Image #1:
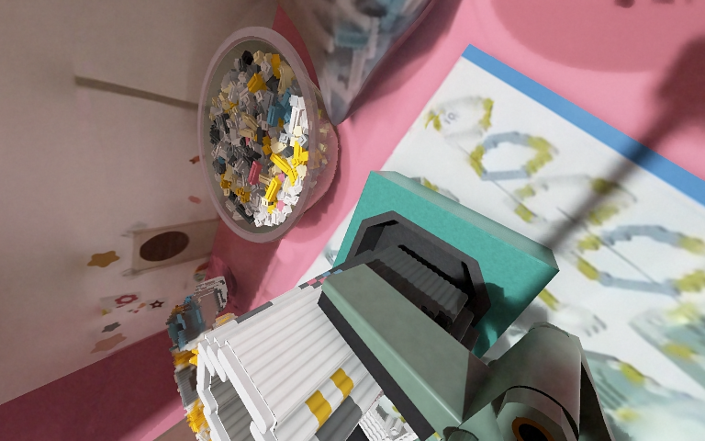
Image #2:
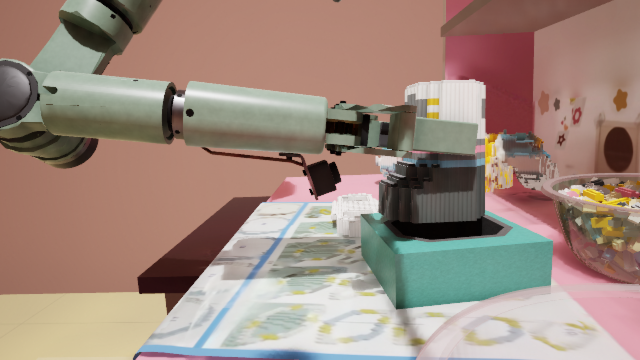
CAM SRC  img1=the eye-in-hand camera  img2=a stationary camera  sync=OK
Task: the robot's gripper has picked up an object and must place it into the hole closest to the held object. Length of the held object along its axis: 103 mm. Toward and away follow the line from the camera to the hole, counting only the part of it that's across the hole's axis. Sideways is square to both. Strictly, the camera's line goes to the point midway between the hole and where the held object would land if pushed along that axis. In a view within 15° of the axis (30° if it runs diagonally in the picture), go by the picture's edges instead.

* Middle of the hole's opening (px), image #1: (404, 281)
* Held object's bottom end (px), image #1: (405, 305)
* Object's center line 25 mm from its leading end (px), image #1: (385, 326)
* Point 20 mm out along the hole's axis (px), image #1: (390, 293)
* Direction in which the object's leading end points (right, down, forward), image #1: [0.62, -0.18, 0.77]
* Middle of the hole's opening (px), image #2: (445, 224)
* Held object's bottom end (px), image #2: (429, 213)
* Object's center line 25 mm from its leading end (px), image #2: (429, 183)
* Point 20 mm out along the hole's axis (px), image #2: (445, 200)
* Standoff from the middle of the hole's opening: 7 mm
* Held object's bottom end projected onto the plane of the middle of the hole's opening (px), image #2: (429, 222)
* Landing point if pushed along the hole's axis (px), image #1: (409, 300)
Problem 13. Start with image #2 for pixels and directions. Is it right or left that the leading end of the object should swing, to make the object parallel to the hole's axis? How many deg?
1 degree right
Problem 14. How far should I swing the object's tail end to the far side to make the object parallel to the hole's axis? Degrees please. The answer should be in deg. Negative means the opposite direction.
-3
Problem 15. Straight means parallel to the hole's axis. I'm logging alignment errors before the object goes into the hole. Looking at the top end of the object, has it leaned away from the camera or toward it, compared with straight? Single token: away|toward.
away
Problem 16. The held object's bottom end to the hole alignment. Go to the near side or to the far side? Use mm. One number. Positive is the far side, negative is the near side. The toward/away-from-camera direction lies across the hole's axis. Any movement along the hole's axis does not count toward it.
-5
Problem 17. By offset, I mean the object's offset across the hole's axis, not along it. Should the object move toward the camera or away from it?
toward
